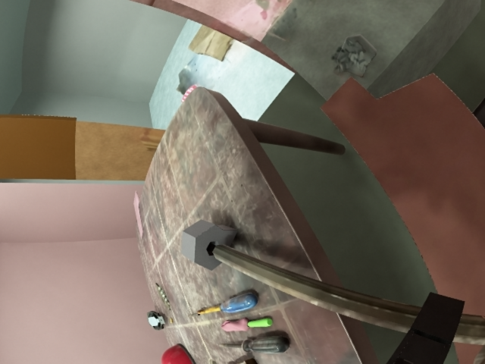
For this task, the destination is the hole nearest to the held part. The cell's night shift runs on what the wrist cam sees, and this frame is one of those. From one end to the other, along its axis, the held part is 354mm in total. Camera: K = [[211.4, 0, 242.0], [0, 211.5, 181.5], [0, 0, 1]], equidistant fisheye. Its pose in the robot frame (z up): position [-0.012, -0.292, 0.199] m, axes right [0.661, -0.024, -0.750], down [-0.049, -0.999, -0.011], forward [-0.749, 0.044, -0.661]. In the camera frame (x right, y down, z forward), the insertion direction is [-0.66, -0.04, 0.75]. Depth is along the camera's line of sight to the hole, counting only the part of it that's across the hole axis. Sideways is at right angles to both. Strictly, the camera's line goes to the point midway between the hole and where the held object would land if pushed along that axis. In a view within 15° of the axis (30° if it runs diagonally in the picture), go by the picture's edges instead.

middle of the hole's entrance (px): (213, 248)
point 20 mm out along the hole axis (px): (221, 252)
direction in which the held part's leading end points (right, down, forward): [-0.67, -0.04, 0.74]
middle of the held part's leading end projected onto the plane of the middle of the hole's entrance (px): (214, 248)
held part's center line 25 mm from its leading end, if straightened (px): (230, 256)

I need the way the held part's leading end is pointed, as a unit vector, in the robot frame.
[-1.00, 0.09, 0.01]

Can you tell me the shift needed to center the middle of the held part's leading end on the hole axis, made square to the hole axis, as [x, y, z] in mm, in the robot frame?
[0.1, 0.7, 1.6]

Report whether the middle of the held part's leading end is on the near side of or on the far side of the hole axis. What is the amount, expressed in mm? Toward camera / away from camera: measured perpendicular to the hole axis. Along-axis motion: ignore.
1.7 mm to the far side

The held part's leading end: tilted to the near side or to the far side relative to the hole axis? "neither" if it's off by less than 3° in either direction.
neither

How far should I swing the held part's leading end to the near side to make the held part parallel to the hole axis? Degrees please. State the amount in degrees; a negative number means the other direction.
-0.8

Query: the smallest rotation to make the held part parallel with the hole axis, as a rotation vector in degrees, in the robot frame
[0, -1, 0]
